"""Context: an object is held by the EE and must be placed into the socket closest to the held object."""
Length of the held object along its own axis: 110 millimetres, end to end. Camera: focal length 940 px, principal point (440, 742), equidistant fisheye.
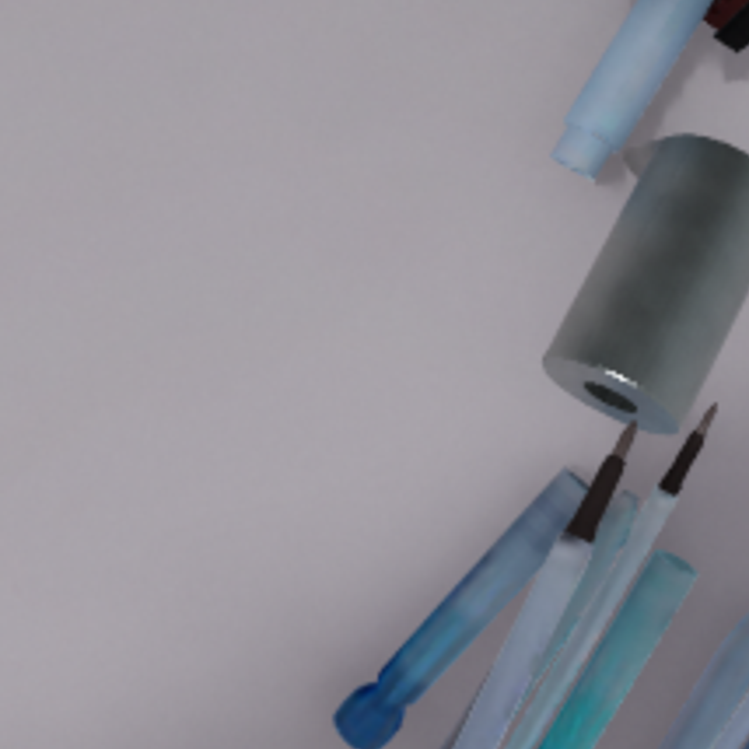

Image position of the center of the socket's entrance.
(610, 397)
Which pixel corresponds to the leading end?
(635, 420)
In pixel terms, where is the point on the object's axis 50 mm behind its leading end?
(486, 723)
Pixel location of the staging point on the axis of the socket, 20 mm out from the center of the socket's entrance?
(550, 513)
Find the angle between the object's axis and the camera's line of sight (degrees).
67°
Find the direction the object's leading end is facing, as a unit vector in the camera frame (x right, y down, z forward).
[0.44, -0.90, 0.00]
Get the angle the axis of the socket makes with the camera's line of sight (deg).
75°
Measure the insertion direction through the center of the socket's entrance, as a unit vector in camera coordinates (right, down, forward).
[0.45, -0.88, -0.15]
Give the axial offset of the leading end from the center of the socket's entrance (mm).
2 mm
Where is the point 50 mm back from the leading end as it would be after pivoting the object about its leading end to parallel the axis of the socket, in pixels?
(482, 719)
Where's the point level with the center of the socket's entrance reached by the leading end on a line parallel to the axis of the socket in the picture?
(640, 410)
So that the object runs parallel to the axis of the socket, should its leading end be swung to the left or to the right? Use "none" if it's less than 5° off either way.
none
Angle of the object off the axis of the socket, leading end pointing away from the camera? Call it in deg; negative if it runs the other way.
+8
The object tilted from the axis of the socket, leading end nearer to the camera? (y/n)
No
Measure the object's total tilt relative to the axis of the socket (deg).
9°
